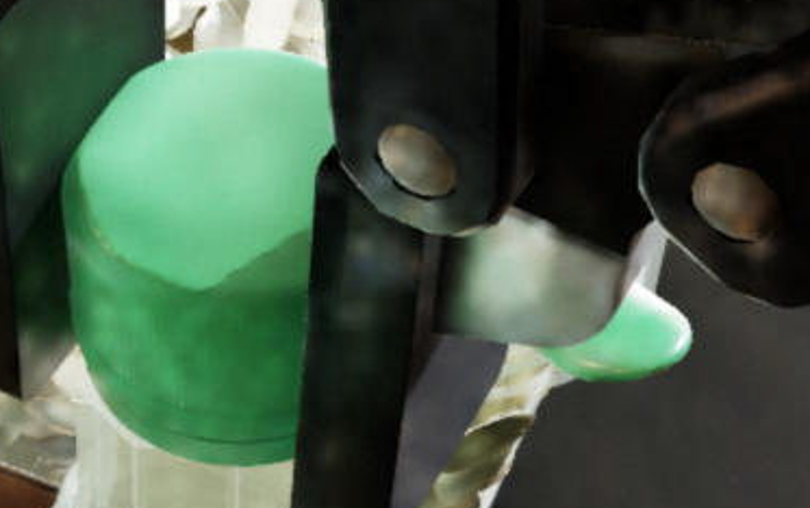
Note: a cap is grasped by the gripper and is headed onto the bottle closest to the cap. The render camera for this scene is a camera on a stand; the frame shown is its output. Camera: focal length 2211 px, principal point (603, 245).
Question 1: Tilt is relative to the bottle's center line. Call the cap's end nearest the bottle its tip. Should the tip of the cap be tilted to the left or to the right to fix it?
The tip should be tilted to the left.

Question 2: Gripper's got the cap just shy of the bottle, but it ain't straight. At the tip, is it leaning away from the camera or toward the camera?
Away

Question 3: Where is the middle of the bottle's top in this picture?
(208, 370)

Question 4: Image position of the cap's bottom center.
(246, 332)

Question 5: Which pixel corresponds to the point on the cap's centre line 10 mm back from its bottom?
(243, 252)

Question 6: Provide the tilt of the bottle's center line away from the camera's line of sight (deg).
49

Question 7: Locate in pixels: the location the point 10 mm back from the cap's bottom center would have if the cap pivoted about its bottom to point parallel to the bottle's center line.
(249, 229)

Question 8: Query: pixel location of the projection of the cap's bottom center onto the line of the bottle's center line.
(209, 333)
